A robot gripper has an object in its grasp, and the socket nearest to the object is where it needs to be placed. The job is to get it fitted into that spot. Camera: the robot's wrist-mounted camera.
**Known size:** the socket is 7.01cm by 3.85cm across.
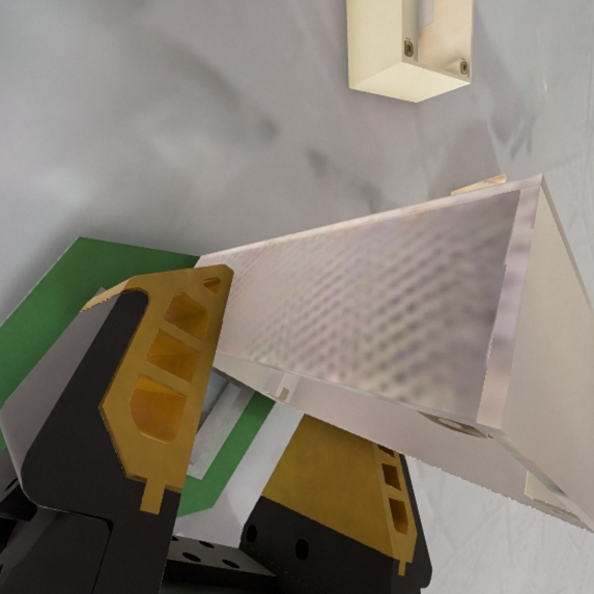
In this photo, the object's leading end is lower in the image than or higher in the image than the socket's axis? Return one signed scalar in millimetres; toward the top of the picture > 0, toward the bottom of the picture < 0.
21.6

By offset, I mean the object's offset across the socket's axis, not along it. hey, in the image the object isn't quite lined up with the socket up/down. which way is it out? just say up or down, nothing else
up

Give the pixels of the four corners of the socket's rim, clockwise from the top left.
[111, 307], [242, 389], [193, 465], [37, 400]

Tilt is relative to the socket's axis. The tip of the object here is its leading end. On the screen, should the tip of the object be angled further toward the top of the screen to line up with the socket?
Yes

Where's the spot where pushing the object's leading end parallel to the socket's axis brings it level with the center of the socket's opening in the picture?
[234, 330]

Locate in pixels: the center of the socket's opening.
[156, 394]

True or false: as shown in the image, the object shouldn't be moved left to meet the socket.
False

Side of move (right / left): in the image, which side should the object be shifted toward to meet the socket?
Left

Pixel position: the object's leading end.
[240, 333]

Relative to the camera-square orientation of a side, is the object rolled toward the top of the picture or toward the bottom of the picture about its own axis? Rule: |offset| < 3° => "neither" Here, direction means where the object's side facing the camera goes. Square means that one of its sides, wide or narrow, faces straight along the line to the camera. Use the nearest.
up

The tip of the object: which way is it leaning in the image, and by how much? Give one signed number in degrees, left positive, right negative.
3°

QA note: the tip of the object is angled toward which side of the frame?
Left

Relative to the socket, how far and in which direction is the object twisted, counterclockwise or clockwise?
It's twisted 3° counterclockwise.

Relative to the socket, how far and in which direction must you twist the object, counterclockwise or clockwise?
Twist it 3° clockwise.

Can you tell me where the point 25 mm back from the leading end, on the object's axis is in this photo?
[274, 341]

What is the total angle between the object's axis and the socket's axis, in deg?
6
